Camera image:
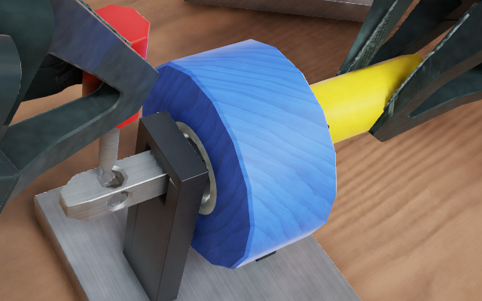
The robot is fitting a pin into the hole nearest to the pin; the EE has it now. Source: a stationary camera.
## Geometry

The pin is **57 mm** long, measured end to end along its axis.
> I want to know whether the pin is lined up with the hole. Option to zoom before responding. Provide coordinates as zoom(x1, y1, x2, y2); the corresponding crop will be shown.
zoom(50, 120, 150, 220)
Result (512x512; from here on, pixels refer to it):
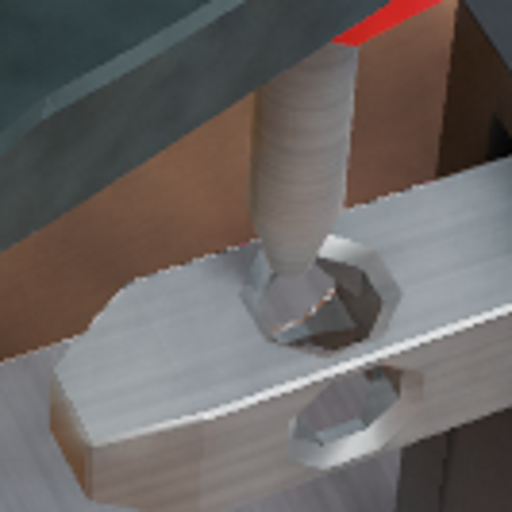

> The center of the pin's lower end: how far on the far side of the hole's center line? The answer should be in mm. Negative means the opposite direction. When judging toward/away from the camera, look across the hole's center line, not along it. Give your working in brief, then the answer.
Bottom at (289, 264), hole at (321, 294)
Gap along the axis ≈ 4.9 mm
Pushed straight in, it lands at (285, 314)
Its miss has a component of 22.9 px closer to the camera
Scale that way ≈ 13.28 px/mm
Offset = 22.9 / 13.28 = 1.7 mm
So: -1.7

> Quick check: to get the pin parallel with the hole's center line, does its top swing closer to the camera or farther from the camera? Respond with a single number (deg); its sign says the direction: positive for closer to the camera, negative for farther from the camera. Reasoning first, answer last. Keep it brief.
If it were straight, the pin would be seen about 38° from end-on
It's seen about 39° from end-on
Its top leans 39 - 38 = 1° farther from the camera, so its bottom points closer to the camera
So: 1

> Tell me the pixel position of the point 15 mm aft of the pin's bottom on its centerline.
(302, 95)

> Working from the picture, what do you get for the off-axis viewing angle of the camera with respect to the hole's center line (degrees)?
38°
